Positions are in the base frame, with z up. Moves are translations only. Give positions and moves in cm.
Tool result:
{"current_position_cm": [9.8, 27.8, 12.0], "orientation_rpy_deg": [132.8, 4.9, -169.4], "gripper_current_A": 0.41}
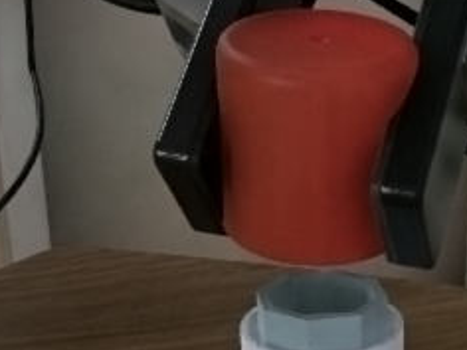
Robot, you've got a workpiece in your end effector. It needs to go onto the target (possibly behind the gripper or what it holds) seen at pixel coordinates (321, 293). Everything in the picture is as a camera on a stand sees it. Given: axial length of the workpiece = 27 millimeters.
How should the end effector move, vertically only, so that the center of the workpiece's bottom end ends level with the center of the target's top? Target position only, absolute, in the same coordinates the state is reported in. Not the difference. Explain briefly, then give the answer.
Now at [9.8, 27.8, 12.0]
Move by [0.0, 0.0, -1.0]
x: 9.8 + 0.0 = 9.8
y: 27.8 + 0.0 = 27.8
z: 12.0 - 1.0 = 11.0
=> [9.8, 27.8, 11.0]

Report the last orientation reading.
[132.8, 4.9, -169.4]
